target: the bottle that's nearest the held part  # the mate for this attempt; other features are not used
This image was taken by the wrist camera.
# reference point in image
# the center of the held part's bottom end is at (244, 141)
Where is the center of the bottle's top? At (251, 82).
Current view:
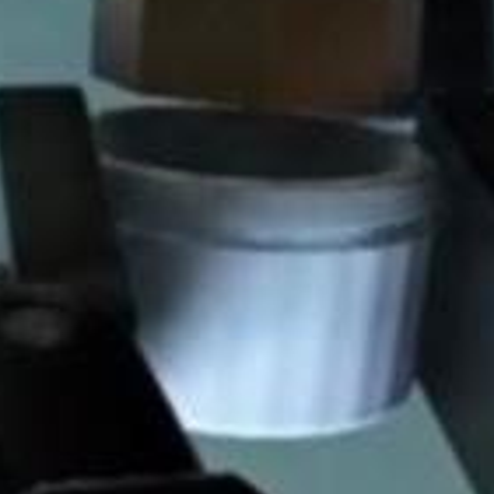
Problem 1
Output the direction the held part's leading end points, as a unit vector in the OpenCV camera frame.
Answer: [0.02, -0.98, -0.18]
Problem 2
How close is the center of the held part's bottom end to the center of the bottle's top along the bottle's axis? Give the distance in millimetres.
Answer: 4.4 mm
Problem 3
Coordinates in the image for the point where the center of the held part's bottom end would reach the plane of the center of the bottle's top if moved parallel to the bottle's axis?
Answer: (247, 84)
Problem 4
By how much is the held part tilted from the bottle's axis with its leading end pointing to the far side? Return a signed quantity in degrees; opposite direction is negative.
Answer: -1
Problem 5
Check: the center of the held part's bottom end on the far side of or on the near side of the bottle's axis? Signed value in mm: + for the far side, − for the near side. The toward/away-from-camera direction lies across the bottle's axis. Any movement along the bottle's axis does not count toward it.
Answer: -1.5
